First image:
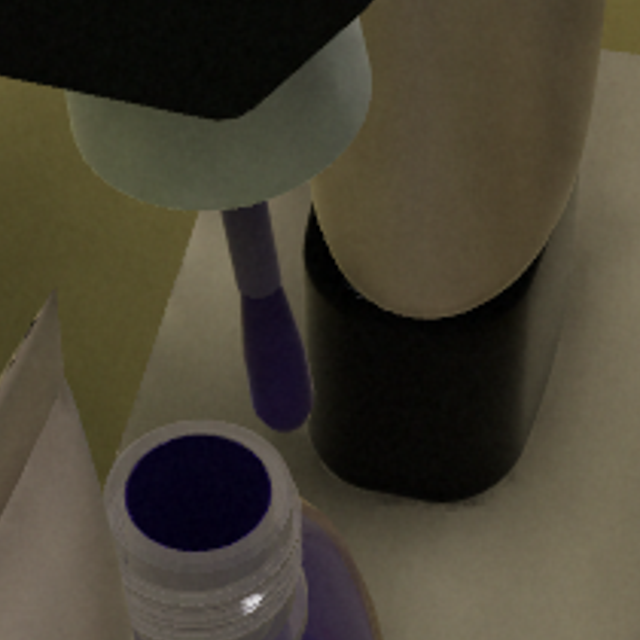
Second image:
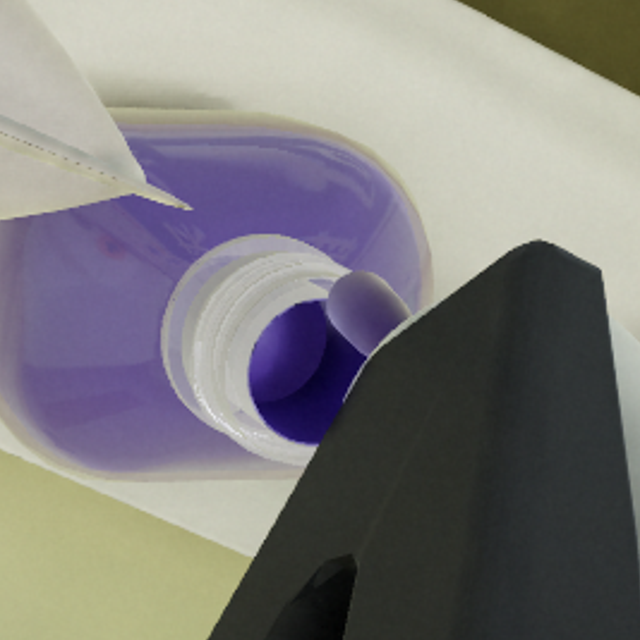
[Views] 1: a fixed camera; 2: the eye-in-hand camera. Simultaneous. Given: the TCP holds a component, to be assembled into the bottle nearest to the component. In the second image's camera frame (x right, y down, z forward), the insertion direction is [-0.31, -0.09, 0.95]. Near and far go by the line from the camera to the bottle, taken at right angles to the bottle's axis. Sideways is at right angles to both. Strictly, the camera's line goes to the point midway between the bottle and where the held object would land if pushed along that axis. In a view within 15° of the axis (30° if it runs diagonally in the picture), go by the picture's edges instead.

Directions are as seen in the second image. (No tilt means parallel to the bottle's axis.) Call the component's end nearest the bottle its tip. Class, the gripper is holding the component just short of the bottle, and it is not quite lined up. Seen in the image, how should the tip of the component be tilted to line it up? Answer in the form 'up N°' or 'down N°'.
down 7°
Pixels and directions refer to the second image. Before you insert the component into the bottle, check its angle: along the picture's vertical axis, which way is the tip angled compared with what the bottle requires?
Up
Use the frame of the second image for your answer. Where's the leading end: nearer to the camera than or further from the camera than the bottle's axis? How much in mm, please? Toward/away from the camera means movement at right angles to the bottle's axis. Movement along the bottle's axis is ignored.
3.0 mm nearer
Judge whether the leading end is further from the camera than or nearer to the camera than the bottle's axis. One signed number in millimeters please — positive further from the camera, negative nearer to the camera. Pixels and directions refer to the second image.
-3.0
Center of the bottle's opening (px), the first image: (198, 491)
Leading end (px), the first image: (286, 414)
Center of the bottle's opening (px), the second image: (320, 372)
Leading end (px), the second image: (352, 296)
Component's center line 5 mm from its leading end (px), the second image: (374, 319)
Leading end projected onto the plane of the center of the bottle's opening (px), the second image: (321, 280)
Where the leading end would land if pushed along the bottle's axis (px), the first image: (288, 473)
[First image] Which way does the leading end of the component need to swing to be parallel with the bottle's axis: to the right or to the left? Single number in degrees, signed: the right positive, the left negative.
-7
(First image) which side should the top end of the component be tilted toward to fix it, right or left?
right
